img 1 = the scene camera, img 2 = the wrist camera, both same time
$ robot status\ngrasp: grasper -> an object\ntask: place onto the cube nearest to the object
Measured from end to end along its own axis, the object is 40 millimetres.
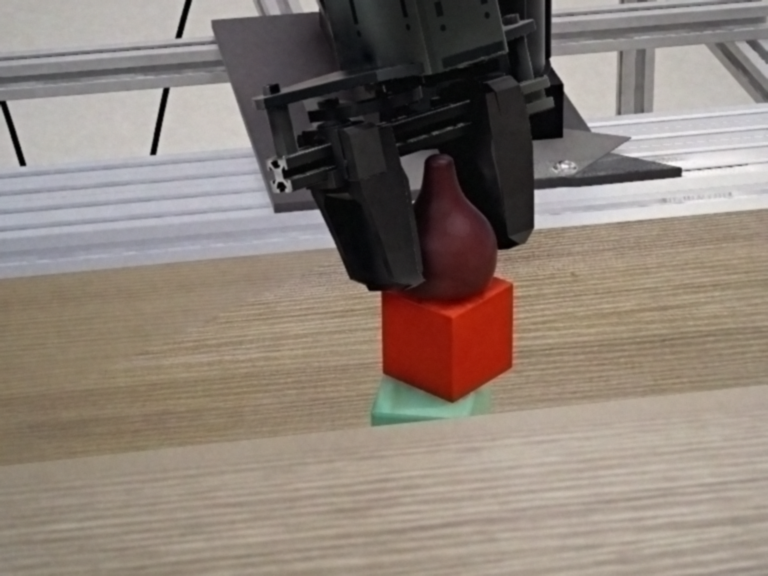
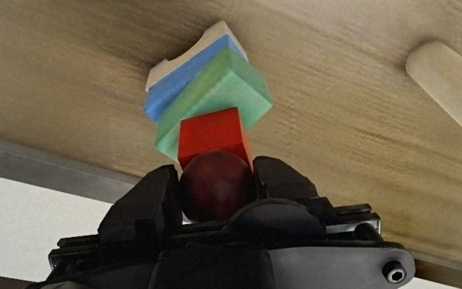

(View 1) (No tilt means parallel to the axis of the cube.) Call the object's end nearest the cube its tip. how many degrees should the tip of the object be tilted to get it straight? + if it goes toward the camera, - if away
-4°
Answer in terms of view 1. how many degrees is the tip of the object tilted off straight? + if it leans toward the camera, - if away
+4°
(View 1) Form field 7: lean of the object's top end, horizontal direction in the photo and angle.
Left, 2°
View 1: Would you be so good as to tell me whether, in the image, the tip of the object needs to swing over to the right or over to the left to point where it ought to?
It needs to swing 2° over to the left.
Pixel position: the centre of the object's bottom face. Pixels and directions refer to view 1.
(444, 281)
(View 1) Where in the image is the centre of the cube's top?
(446, 285)
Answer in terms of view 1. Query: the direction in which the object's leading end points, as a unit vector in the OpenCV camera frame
[0.05, 0.92, 0.38]
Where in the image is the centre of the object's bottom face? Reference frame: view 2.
(216, 177)
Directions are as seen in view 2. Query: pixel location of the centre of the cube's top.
(218, 174)
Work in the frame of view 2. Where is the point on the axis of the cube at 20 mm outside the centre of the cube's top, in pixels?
(220, 209)
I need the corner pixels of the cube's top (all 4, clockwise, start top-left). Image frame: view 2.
(174, 158), (242, 141), (258, 189), (197, 204)
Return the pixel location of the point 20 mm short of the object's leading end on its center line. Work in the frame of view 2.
(218, 209)
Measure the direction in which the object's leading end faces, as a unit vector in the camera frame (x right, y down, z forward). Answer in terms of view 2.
[-0.07, -0.55, 0.83]
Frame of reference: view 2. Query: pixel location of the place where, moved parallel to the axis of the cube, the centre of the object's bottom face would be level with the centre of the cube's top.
(216, 174)
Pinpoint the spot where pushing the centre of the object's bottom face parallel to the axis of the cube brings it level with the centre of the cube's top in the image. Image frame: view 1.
(444, 286)
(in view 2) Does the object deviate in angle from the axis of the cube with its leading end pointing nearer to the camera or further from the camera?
further
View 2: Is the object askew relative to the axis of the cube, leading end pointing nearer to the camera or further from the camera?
further
